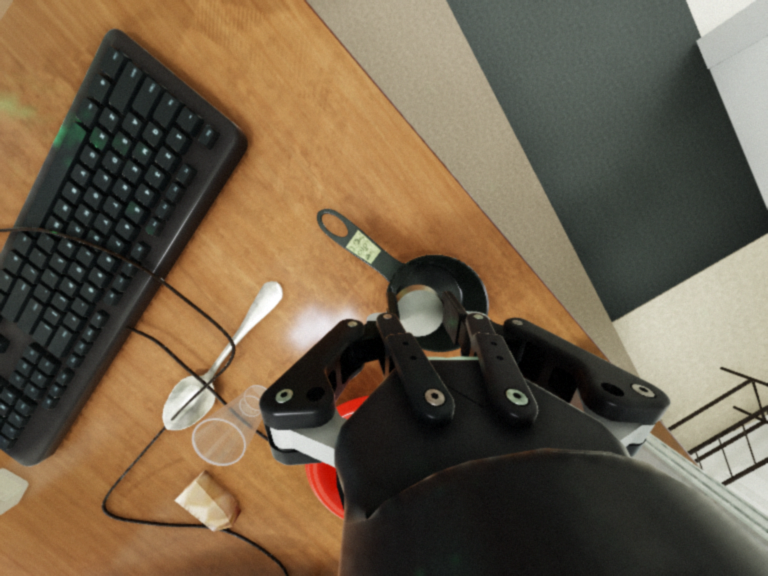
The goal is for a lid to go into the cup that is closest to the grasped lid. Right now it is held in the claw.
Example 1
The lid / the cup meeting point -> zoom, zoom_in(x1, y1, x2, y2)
zoom_in(350, 210, 590, 450)
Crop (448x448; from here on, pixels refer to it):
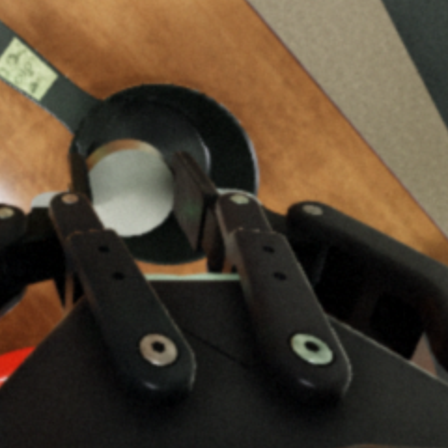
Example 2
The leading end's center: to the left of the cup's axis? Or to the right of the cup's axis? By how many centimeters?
left, 1.9 cm
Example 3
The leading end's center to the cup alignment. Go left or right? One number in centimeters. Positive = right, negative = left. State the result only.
1.9
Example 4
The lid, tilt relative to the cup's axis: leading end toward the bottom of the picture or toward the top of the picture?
up
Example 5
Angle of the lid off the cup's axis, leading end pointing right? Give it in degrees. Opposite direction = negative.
-2.5
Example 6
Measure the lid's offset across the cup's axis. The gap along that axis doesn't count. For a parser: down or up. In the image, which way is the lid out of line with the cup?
up
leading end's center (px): (125, 183)
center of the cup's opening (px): (162, 177)
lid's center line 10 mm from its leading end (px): (129, 193)
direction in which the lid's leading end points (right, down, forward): [-0.02, -0.29, 0.96]
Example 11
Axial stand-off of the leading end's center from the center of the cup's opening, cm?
Hard to tell from this far: about 0.2 to 2.2 cm. A closer look would help.
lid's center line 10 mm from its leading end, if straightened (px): (128, 190)
